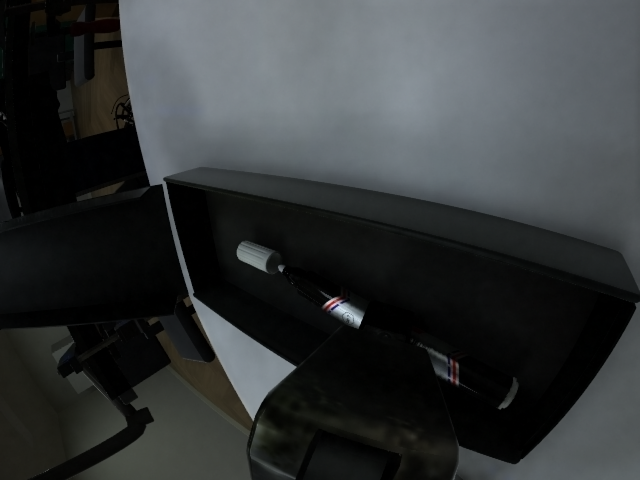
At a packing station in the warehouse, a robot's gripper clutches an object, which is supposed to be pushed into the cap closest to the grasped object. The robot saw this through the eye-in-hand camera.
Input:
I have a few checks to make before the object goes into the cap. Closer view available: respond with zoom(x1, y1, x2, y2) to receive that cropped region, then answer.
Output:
zoom(250, 230, 350, 330)
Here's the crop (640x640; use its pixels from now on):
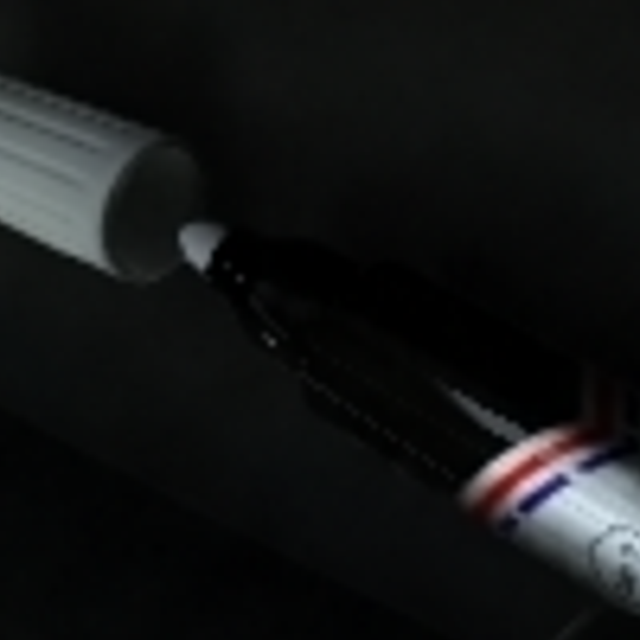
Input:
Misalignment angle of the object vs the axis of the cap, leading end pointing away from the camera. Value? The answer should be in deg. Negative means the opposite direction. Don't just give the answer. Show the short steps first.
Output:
If it were straight, the object would be seen about 50° from end-on
It's seen about 55° from end-on
Its rear end leans 55 - 50 = 5° away from the camera, so its leading end points towards the camera
So: -5
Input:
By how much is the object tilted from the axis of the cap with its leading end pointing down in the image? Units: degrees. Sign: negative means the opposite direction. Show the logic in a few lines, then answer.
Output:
Leading end at [184, 230]
30 mm back along its center line: [442, 388]
If it were straight, that would be at [450, 337]
The difference has a component of 50.7 px down in the image
At about 12.36 px/mm, that's 50.7 / 12.36 = 4.1 mm
Its rear end leans asin(4.1 / 30) = 8° that way, so its leading end points up in the image
So: -8
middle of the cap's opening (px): [158, 211]
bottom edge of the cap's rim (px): [134, 271]
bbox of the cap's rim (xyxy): [111, 148, 203, 272]
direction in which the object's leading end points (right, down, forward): [-0.77, -0.38, 0.51]
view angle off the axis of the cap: 49 degrees
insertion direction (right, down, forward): [-0.79, -0.23, 0.56]
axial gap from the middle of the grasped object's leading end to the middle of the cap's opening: 2.3 mm
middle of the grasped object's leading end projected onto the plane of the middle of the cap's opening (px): [166, 223]
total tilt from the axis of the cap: 9 degrees
